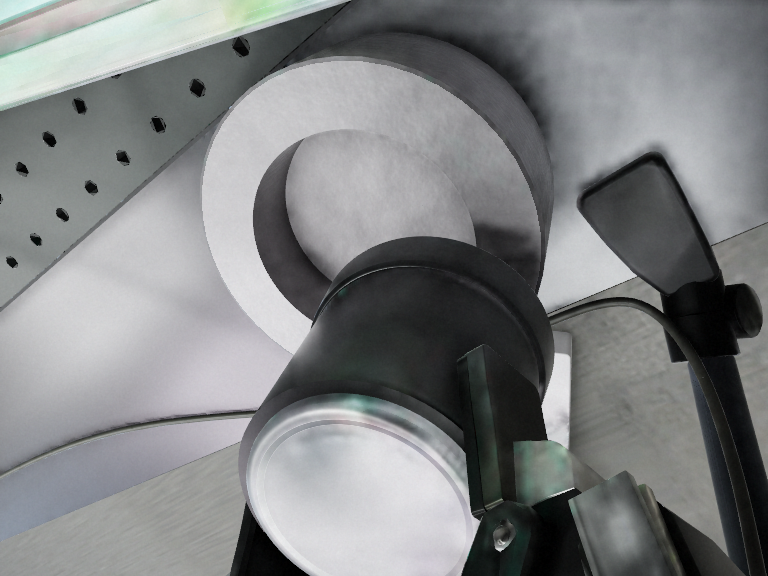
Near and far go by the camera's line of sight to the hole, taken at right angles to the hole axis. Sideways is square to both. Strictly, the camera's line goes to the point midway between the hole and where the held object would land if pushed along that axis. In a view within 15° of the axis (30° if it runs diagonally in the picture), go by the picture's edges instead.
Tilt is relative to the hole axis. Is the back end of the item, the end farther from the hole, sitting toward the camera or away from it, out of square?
Toward the camera
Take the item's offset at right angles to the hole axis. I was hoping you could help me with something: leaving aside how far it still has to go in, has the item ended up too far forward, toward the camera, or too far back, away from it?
back
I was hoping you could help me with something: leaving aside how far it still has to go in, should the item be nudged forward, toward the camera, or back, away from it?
forward
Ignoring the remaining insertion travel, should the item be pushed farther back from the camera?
No.
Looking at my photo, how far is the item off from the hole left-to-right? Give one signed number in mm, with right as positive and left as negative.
+36.3 mm
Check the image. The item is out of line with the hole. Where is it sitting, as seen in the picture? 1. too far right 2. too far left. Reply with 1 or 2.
1
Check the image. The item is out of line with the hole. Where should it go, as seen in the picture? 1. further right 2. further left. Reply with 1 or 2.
2
